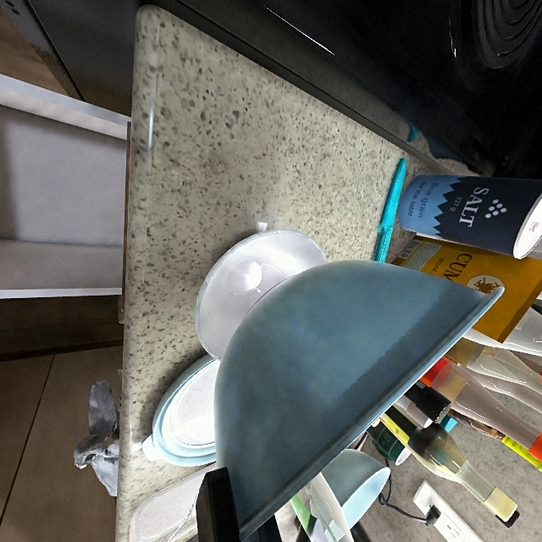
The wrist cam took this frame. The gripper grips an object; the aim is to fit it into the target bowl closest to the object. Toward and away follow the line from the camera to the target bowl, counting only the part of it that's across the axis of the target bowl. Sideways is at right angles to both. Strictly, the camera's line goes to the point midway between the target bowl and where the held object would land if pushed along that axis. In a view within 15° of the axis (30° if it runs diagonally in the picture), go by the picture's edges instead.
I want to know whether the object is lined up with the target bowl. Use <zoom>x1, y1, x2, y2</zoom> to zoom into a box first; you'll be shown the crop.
<zoom>80, 150, 410, 480</zoom>
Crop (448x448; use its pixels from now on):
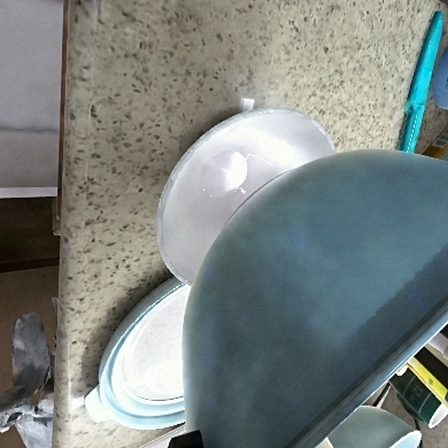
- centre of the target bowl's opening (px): (259, 208)
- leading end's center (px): (276, 221)
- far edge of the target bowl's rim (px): (302, 248)
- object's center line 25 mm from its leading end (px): (304, 254)
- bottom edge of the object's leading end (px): (222, 270)
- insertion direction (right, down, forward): [-0.51, -0.37, 0.78]
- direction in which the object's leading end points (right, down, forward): [-0.57, -0.60, 0.57]
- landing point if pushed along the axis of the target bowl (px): (256, 203)
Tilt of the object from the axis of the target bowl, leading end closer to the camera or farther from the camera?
closer
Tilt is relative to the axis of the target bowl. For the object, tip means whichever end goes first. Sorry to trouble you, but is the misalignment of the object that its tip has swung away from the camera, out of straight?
No
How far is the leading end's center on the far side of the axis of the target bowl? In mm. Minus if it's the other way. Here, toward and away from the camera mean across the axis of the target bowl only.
-5.0
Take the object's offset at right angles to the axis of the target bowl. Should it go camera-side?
No.
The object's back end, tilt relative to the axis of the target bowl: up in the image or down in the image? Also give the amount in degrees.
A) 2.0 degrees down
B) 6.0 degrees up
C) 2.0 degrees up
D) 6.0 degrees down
D
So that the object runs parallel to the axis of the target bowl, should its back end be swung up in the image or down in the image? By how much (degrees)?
6.0 degrees up
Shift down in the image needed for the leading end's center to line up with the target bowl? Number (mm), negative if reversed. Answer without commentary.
+1.3
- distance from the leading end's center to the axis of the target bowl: 5.1 mm
